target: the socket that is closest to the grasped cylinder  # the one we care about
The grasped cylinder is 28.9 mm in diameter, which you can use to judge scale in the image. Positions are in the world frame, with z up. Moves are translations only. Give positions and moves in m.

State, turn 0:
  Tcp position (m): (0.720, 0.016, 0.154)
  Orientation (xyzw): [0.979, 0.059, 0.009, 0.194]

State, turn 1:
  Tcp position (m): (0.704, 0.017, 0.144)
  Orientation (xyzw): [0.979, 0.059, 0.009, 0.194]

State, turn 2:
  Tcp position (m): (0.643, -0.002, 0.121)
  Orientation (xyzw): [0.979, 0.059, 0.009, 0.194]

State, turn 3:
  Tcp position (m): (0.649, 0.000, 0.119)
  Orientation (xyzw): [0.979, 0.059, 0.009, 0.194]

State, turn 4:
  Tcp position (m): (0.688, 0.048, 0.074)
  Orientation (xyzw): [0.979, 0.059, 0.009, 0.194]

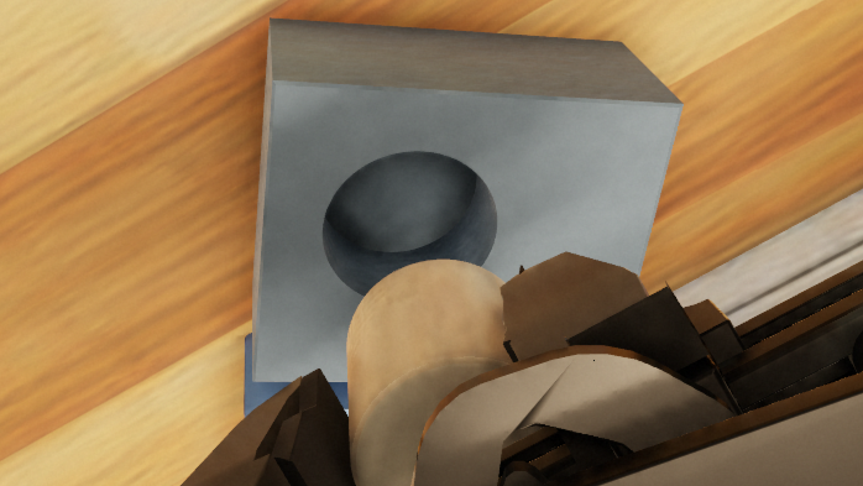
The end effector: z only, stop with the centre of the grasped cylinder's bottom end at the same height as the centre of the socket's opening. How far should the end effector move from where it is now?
(0.000, 0.000, -0.027)
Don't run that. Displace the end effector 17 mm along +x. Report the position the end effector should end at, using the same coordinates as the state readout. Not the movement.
(0.705, 0.048, 0.074)
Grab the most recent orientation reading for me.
[0.979, 0.059, 0.009, 0.194]
